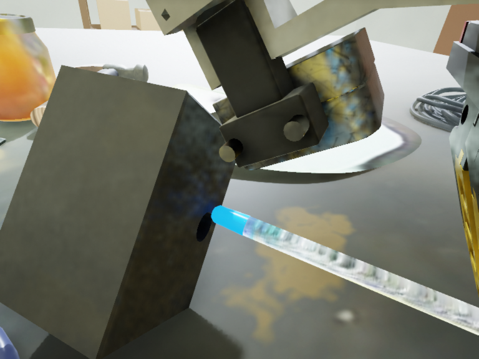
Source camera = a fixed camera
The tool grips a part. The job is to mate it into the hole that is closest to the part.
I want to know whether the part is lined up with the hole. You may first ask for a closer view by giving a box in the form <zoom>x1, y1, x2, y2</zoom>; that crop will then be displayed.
<zoom>180, 160, 290, 270</zoom>
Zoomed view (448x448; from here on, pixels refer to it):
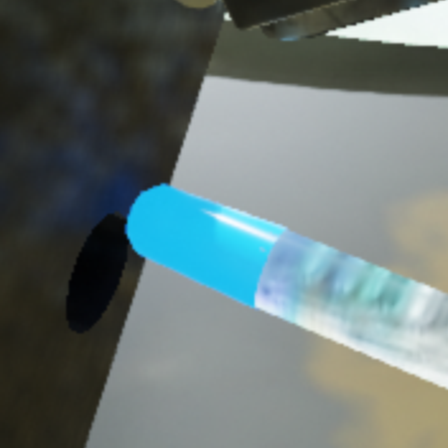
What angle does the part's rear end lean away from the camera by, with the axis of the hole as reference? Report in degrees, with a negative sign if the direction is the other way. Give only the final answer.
3
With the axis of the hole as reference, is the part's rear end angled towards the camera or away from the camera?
Away
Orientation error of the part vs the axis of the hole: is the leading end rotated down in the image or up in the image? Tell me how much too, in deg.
Up, 3°
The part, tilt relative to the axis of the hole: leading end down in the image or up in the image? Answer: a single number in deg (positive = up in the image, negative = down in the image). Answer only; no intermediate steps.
3
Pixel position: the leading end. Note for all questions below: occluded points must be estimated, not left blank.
[137, 213]
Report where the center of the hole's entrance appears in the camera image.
[98, 273]
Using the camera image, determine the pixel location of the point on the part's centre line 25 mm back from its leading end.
[367, 308]
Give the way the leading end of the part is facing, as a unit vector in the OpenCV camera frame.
[-0.90, -0.33, 0.28]
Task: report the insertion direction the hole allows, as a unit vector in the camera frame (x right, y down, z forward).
[-0.91, -0.27, 0.32]
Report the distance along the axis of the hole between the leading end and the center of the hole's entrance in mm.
2.2 mm
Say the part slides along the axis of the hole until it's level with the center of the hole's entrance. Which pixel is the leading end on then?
[118, 206]
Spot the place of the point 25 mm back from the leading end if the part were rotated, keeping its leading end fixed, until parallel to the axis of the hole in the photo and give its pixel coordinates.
[370, 294]
